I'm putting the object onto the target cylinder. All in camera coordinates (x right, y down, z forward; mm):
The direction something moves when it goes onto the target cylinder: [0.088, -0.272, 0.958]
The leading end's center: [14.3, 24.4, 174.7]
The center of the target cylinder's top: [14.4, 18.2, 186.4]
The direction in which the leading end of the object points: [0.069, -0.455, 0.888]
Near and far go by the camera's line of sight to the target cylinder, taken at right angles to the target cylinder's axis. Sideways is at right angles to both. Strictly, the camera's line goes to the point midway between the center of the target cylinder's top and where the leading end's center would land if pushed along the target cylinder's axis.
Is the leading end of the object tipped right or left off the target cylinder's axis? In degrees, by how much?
Left, 1 deg
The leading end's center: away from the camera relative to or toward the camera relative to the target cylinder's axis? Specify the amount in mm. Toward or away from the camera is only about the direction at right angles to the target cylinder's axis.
Away, 2.7 mm
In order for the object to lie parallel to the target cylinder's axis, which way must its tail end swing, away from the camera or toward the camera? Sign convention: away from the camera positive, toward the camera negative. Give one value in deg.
-11
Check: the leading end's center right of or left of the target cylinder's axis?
Right
